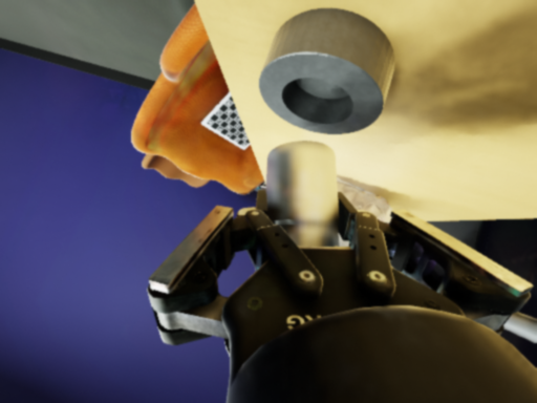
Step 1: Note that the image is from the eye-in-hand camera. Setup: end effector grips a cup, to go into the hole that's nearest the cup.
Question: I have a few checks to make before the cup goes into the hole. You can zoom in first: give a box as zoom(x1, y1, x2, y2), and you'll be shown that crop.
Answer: zoom(160, 10, 420, 270)
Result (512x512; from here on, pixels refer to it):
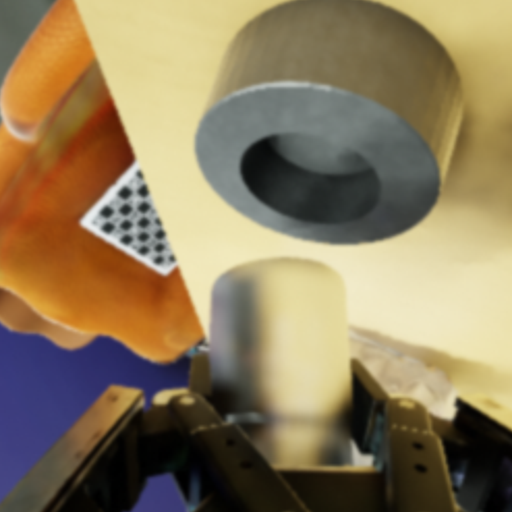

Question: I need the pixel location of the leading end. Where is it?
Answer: x=276, y=281

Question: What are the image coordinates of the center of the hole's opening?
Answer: x=307, y=185

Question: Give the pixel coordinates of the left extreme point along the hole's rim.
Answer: x=239, y=166

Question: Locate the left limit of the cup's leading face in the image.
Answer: x=216, y=281

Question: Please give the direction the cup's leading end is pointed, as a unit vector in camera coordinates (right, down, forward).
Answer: [0.01, -0.99, 0.16]

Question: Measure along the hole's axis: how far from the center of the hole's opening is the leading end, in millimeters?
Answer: 38.0 mm

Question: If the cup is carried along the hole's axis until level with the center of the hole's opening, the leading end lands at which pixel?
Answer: x=304, y=196

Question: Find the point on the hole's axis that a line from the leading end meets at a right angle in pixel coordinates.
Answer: x=278, y=274

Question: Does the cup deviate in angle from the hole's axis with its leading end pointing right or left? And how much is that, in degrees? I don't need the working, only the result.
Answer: left, 18°

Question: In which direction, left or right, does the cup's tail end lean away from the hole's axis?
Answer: right

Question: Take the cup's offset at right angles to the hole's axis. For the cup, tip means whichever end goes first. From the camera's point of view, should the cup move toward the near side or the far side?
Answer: Toward the near side.

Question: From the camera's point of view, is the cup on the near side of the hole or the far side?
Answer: The far side.

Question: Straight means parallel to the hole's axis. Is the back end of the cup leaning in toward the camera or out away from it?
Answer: toward

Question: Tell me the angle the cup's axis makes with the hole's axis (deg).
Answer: 18°
